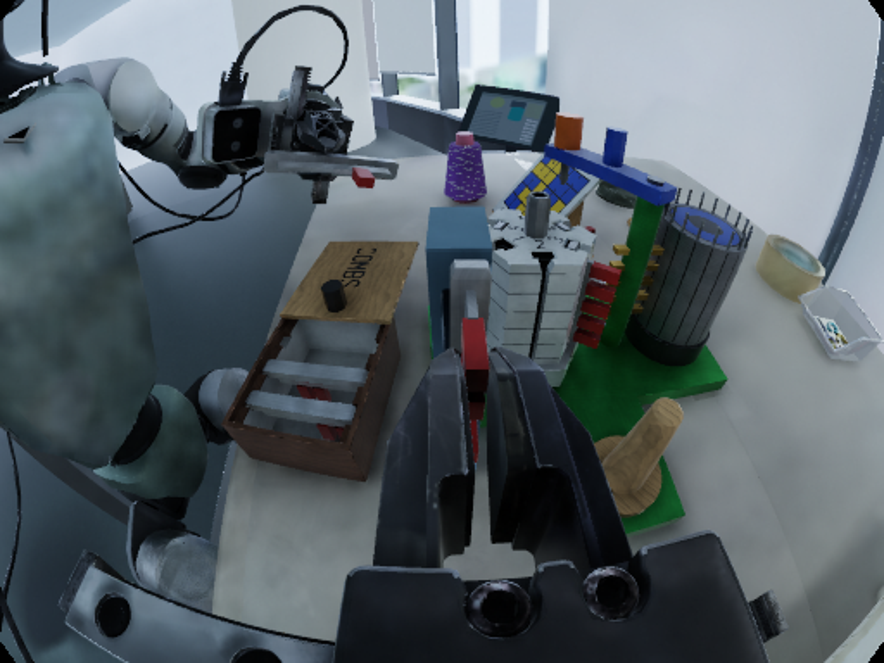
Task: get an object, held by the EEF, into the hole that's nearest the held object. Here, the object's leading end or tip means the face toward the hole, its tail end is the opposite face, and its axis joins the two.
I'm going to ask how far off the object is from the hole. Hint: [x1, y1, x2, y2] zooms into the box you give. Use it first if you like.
[310, 80, 700, 470]
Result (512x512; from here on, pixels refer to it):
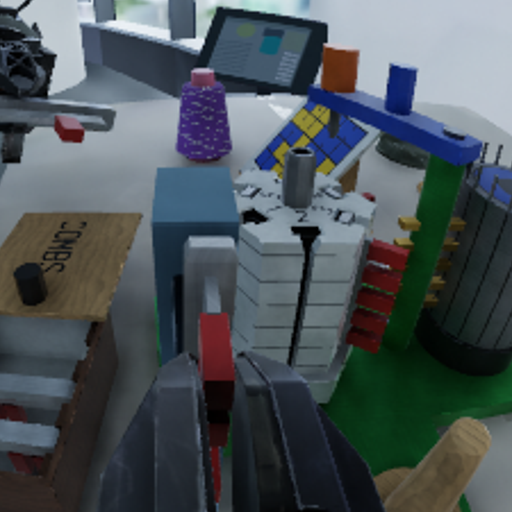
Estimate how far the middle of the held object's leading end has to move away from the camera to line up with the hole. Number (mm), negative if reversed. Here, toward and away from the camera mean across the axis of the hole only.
18.0
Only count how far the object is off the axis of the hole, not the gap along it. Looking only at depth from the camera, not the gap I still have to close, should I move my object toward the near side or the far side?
Toward the far side.
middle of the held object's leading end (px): (204, 357)
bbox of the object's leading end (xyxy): [183, 233, 236, 438]
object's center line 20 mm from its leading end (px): (208, 414)
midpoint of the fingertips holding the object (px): (213, 373)
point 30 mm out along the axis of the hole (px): (196, 457)
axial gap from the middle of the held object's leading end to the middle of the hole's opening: 7.9 mm
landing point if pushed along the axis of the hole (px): (204, 337)
